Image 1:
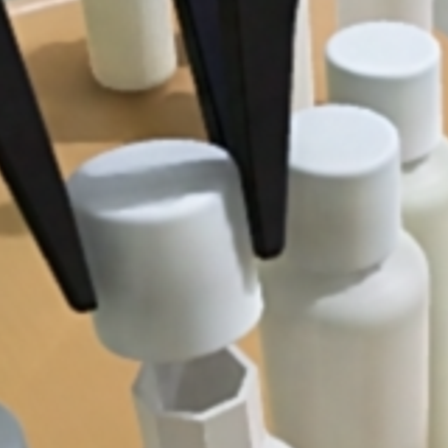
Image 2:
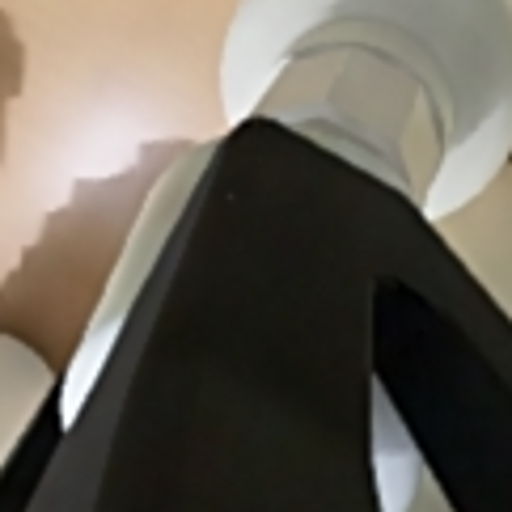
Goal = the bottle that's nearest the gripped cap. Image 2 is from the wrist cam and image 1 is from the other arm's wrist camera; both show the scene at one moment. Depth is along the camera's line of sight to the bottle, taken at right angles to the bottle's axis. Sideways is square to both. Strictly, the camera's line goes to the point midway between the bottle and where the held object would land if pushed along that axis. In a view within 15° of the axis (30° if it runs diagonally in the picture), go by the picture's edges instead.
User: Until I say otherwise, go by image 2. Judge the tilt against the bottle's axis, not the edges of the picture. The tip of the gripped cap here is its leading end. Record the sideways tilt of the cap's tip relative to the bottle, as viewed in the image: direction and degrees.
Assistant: Left, 7°
